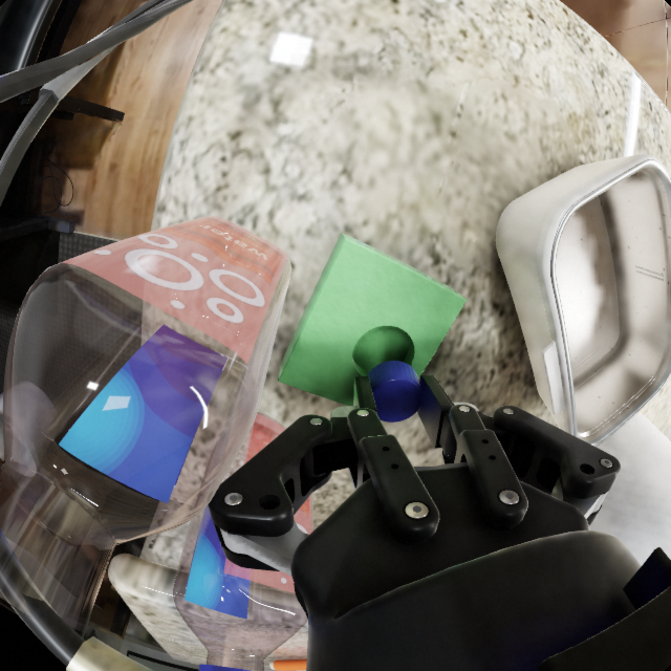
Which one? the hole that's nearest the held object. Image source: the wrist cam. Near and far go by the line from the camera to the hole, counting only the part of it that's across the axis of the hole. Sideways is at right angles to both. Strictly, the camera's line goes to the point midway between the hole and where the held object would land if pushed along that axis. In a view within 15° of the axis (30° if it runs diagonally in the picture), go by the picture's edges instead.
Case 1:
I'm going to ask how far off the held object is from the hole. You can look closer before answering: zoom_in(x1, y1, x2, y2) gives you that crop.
zoom_in(320, 280, 500, 460)
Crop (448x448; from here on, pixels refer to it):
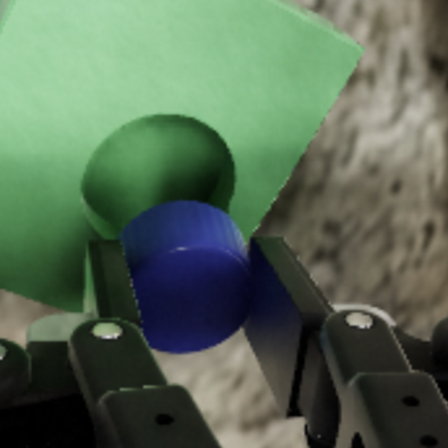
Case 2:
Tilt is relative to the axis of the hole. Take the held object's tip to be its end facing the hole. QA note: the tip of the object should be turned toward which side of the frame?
Left
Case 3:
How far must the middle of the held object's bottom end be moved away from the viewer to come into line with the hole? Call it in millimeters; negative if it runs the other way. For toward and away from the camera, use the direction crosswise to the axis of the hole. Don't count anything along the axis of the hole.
-17.6
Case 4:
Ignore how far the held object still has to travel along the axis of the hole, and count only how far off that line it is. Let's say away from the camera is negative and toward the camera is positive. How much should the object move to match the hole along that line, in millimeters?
+17.6 mm
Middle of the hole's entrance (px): (159,186)
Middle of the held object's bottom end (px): (178,259)
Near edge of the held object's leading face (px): (156,205)
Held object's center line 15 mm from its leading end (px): (188,298)
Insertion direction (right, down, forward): [-0.06, -0.42, 0.91]
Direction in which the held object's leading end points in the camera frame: [0.01, -0.43, 0.90]
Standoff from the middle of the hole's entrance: 3.4 mm
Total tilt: 4°
